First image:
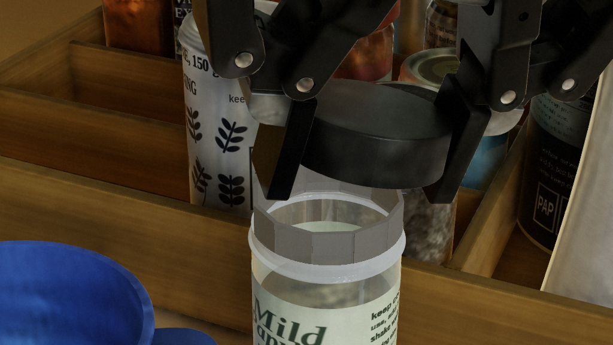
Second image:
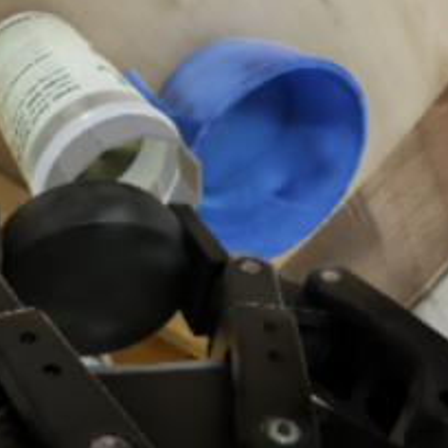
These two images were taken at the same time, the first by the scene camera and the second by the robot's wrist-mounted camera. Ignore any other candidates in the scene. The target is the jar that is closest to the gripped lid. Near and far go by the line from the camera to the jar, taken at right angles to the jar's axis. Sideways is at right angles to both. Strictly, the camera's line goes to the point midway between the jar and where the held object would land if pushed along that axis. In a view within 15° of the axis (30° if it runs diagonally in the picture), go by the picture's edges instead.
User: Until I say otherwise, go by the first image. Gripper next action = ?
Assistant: Tilt the gripped lid's tail end 9° left and 8° to the near side, pivoting on its leading end. Move the gripped lid 10 mm left and 15 mm to the near side. Then guide it straight on.
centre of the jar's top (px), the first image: (327, 192)
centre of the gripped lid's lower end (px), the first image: (361, 153)
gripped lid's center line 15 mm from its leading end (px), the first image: (371, 107)
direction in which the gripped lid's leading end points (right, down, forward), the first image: [-0.17, 0.91, 0.38]
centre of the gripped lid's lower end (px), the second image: (86, 255)
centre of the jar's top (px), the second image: (132, 206)
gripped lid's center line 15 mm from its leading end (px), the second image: (93, 296)
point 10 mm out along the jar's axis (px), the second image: (147, 227)
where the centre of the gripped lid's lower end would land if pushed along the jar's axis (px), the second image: (79, 243)
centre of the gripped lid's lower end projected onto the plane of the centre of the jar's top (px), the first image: (360, 168)
